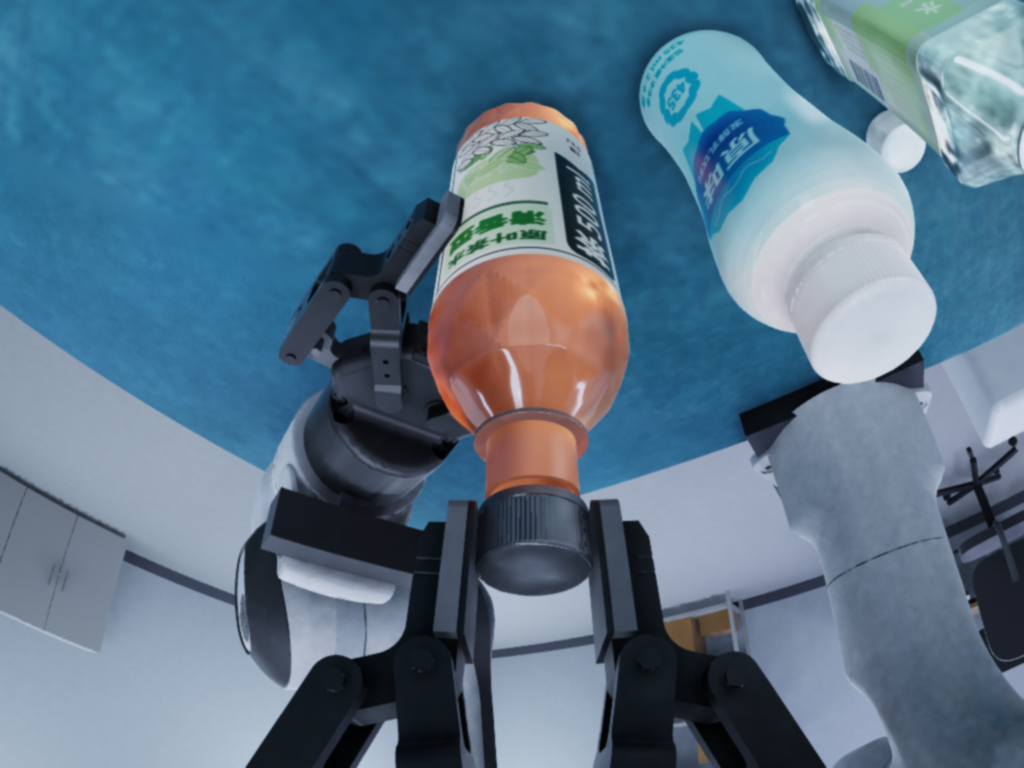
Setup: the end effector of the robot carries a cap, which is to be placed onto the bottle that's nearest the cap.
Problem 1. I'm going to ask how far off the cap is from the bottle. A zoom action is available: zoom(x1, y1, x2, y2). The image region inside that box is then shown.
zoom(450, 450, 630, 630)
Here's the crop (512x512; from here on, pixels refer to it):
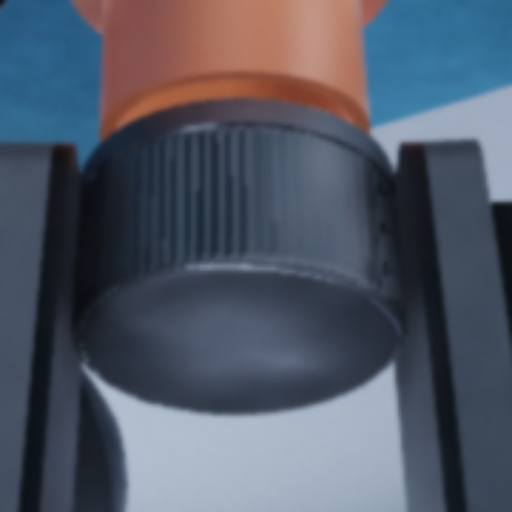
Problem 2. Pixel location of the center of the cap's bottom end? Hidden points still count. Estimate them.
(237, 191)
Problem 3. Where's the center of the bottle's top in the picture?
(235, 137)
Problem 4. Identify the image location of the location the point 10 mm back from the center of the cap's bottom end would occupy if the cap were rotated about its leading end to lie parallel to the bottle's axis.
(240, 289)
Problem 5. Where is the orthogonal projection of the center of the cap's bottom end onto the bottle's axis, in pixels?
(236, 166)
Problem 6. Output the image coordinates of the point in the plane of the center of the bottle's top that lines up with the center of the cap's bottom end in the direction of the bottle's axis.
(236, 162)
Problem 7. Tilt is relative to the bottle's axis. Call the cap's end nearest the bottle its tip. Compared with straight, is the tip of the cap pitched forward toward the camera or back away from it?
The tip is pitched back away from the camera.
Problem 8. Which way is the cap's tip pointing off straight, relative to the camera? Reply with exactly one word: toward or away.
away
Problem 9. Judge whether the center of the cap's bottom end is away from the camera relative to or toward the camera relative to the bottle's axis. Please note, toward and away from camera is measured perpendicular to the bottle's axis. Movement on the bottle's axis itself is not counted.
away
